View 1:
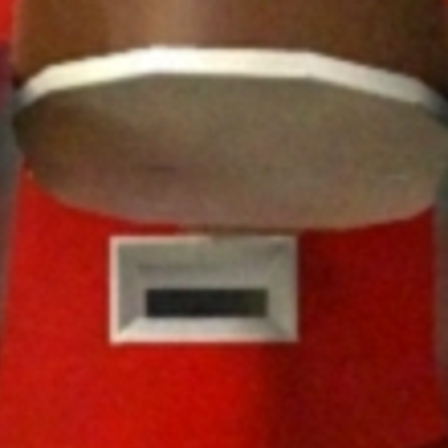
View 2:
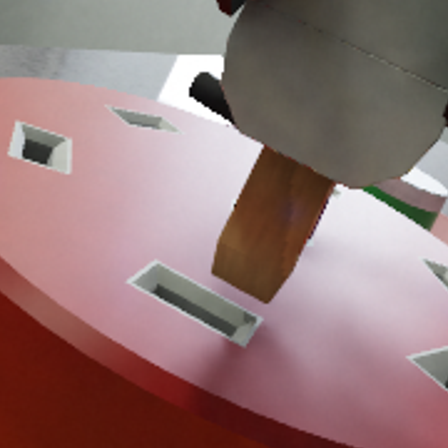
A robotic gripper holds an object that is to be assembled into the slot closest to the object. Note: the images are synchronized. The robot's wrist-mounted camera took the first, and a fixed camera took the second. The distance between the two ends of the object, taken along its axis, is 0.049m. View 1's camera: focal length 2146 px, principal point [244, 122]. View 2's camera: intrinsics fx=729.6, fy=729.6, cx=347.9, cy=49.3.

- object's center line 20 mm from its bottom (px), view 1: [240, 153]
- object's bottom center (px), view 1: [244, 226]
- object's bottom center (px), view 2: [239, 288]
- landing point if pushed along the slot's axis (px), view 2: [233, 300]
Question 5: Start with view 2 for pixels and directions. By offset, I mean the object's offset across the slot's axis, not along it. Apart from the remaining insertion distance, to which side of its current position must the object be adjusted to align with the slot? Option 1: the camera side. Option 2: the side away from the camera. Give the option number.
1
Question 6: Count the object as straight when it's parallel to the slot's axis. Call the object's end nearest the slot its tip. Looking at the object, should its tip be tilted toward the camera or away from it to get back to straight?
away
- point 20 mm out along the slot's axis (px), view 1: [199, 253]
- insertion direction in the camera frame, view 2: [-0.44, 0.90, 0.05]
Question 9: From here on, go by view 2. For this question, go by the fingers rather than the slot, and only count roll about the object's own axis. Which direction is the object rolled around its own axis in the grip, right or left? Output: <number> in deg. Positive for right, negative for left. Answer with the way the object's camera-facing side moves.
1
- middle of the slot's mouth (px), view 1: [203, 288]
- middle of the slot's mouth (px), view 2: [197, 301]
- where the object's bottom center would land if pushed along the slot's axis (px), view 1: [244, 229]
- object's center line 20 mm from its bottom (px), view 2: [316, 128]
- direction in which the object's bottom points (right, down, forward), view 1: [0.01, 0.29, 0.96]
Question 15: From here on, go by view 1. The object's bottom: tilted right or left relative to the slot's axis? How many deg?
right, 1°
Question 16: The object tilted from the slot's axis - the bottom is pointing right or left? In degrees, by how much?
right, 1°
